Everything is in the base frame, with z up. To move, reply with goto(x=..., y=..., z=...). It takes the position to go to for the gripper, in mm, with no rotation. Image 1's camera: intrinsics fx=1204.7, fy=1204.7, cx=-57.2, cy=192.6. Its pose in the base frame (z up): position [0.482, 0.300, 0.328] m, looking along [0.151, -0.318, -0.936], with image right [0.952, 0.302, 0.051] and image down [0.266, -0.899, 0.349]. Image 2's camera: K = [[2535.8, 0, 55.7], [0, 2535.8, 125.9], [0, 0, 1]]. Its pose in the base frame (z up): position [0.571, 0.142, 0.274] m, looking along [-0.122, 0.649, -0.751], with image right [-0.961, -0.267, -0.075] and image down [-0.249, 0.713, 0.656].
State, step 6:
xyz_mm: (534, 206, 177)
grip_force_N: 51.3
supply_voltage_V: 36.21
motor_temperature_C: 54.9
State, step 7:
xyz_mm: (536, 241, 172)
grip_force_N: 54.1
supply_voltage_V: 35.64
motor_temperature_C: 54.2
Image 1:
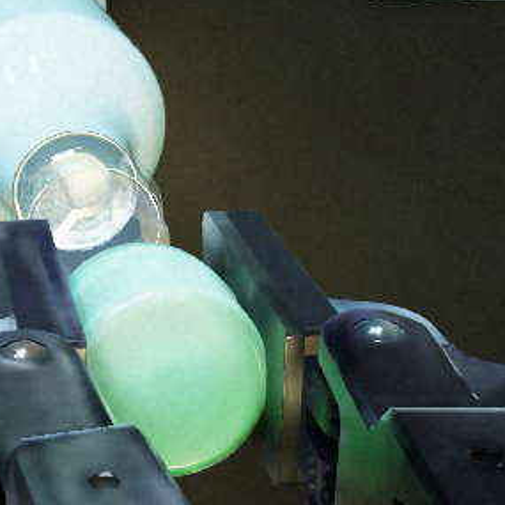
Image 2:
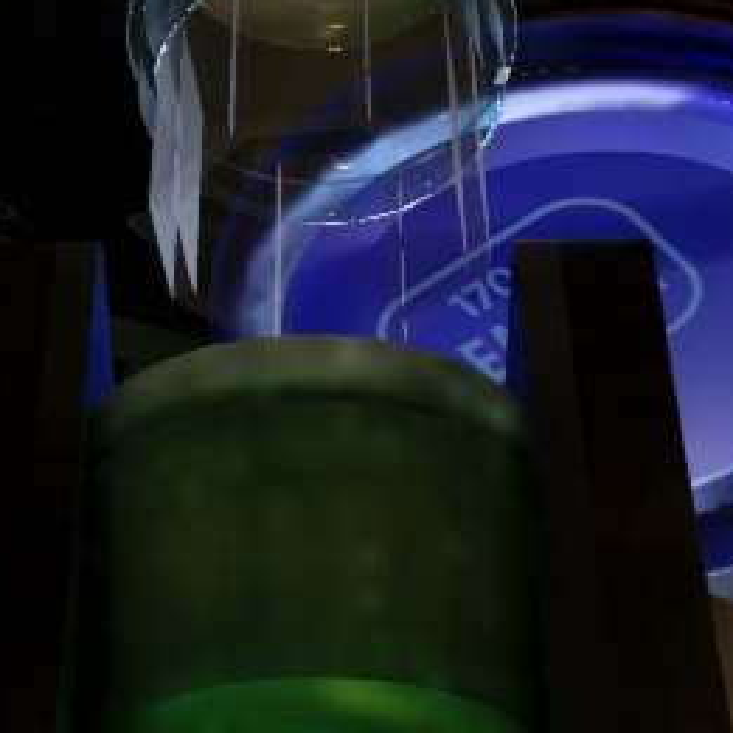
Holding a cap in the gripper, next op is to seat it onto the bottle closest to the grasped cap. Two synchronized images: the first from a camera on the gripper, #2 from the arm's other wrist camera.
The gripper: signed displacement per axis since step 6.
(2, 35, -5)

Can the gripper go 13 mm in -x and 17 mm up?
goto(x=523, y=241, z=189)

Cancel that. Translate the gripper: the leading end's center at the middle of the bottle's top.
goto(x=535, y=242, z=152)
